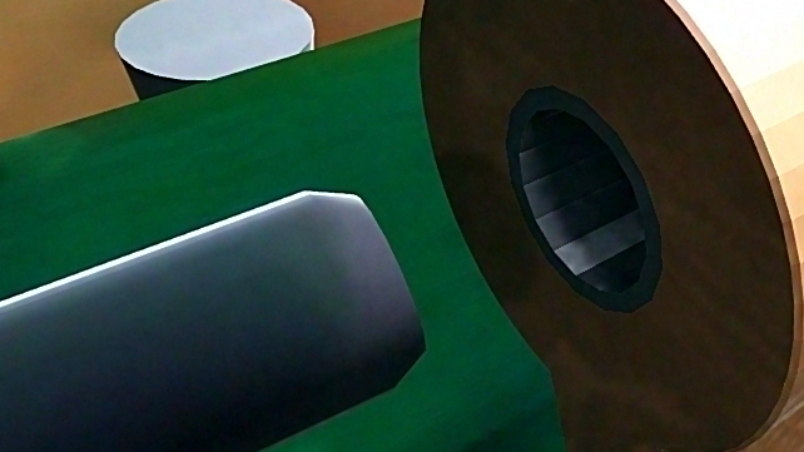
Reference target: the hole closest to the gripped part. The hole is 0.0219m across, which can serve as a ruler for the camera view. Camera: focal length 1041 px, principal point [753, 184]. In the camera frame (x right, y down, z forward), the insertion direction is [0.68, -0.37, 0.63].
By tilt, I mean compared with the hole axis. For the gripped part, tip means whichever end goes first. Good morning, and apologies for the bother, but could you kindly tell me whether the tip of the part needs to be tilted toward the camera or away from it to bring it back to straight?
Away

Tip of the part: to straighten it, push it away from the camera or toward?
Away

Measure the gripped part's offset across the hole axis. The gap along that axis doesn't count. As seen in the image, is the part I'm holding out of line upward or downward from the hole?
upward

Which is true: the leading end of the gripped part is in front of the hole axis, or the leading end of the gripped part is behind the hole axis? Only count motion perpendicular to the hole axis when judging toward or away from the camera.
behind

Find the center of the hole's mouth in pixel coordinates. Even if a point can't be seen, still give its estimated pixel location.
[579, 202]

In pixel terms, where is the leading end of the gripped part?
[388, 275]

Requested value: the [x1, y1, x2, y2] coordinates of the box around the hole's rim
[518, 109, 646, 292]

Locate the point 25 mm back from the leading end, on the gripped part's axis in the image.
[116, 388]

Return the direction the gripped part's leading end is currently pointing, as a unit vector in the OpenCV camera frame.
[0.81, -0.36, 0.47]

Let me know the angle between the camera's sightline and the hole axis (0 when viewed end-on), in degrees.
59.9°

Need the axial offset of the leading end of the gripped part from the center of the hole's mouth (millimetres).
21.6 mm

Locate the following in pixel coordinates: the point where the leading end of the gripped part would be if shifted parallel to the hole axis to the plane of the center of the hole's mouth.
[560, 195]
